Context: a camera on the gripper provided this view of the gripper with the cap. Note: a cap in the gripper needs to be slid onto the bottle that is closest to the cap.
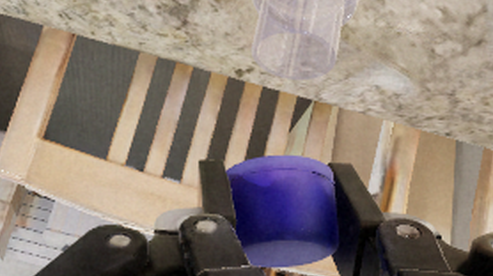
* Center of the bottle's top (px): (292, 55)
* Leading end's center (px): (275, 178)
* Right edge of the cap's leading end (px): (332, 177)
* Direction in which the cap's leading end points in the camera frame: [0.00, -0.90, 0.43]
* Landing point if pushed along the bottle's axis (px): (296, 66)
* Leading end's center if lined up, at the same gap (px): (271, 170)

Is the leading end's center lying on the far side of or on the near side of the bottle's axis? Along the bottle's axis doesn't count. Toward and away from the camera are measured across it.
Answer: Far side

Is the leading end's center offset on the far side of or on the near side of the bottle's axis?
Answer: Far side

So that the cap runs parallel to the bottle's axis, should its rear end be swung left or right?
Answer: Left

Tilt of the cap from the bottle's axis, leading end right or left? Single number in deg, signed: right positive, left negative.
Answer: -13
